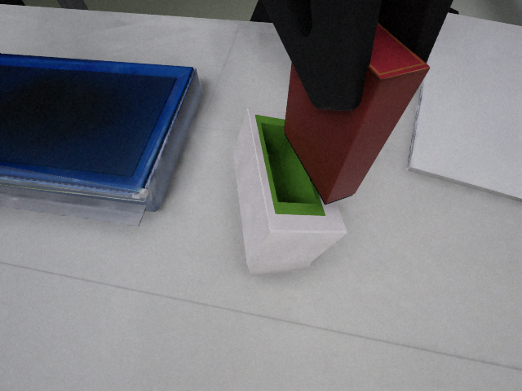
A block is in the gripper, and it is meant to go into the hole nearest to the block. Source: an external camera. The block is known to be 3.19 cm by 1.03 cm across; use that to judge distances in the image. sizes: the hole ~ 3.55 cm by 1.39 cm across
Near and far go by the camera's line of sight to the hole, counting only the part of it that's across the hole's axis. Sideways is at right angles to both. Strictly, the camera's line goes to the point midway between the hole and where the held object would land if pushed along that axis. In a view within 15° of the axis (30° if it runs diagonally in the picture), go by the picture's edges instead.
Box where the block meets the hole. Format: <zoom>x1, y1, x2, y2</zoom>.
<zoom>250, 70, 440, 260</zoom>
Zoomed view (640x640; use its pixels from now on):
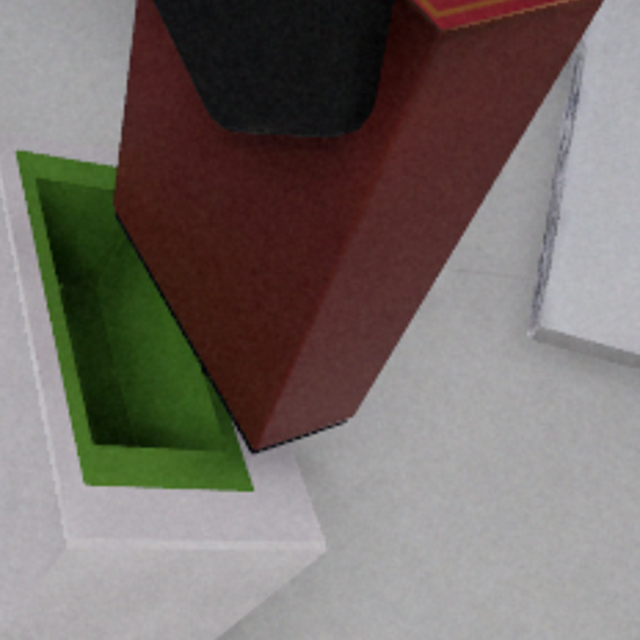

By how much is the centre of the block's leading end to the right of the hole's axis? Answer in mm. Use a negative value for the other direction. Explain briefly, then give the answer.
Leading end at (221, 311), hole at (123, 303)
Gap along the axis ≈ 4.7 mm
Pushed straight in, it lands at (200, 341)
Its miss has a component of 85.0 px to the right
Scale that way ≈ 9.73 px/mm
Offset = 85.0 / 9.73 = 8.7 mm
Final answer: 8.7

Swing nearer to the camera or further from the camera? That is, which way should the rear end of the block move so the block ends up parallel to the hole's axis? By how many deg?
13° further

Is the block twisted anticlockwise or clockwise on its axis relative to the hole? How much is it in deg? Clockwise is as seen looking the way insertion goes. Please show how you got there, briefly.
Across its leading end, its midline runs from (174, 326) to (267, 298)
Matched to the hole, that would run from (170, 317) to (271, 306)
So it's rolled about 12° anticlockwise
Final answer: 12° anticlockwise

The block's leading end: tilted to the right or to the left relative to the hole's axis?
right

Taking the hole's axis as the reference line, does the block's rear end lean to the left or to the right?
left
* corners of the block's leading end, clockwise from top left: (110, 214), (197, 190), (350, 425), (250, 459)
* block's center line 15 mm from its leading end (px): (254, 202)
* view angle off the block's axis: 40°
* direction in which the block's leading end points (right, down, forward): [-0.01, 0.52, 0.86]
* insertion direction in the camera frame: [-0.31, 0.56, 0.77]
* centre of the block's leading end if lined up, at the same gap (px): (141, 272)
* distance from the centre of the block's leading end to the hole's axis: 8.9 mm
